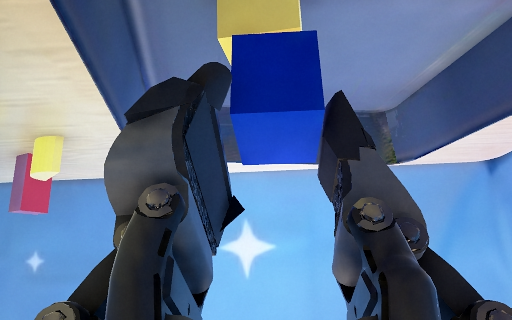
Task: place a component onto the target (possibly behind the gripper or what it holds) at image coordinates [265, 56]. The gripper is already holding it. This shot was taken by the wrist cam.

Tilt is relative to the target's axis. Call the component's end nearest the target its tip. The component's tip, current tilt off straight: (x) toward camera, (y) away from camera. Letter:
y
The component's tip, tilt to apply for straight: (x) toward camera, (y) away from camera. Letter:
x
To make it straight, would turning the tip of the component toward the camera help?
Yes
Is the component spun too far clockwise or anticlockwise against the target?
clockwise
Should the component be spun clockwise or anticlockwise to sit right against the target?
anticlockwise
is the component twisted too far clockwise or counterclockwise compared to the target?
clockwise
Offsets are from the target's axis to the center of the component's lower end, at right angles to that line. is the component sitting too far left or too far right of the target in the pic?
too far right
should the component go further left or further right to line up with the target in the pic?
further left
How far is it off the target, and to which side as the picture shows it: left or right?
3.5 mm to the right
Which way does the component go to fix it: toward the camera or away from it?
Toward the camera, 1.9 mm.
